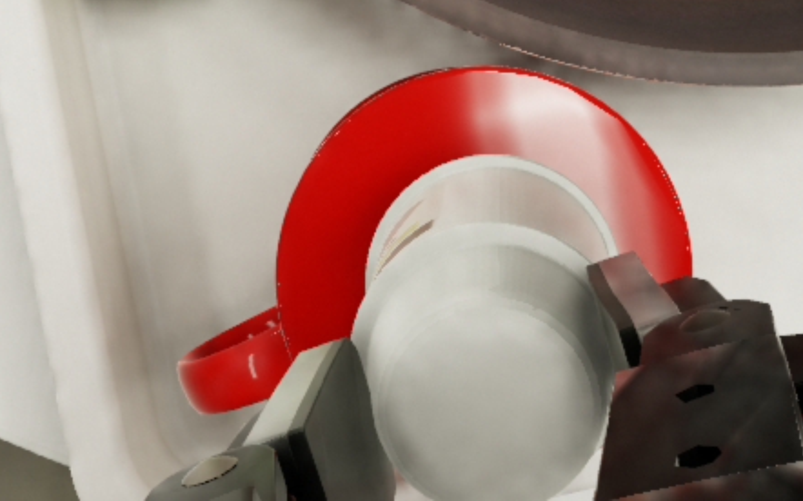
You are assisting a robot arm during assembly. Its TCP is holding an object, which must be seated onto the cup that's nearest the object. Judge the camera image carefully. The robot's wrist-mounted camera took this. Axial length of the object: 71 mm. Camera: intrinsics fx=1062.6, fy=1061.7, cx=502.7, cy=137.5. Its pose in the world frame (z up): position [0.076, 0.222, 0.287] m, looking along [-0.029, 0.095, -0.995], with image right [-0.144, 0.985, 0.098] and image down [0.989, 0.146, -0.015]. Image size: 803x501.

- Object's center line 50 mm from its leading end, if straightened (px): x=526, y=322
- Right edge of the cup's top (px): x=695, y=273

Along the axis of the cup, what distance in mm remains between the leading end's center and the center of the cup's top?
Can't tell exactly from nearly end-on: about 0 to 22 mm. A look from the side would help.

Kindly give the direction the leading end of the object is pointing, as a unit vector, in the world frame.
[-0.11, 0.08, -0.99]
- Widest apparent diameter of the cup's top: 424 px
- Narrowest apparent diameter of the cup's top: 416 px
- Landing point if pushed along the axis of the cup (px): x=489, y=274

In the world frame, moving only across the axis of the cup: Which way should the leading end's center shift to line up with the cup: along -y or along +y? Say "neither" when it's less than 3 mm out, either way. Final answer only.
neither
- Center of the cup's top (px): x=488, y=275

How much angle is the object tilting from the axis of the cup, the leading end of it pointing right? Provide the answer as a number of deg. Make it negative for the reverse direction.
5.5
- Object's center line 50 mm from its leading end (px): x=490, y=359

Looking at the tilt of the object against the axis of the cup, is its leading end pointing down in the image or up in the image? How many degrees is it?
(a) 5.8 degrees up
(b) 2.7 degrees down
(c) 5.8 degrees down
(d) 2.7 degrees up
a

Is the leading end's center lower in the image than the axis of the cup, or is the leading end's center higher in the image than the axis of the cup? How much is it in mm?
Higher, 0.3 mm
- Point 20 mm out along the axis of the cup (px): x=498, y=288

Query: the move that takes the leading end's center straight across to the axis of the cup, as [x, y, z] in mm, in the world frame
[0.3, -0.2, 0.0]
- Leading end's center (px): x=493, y=279
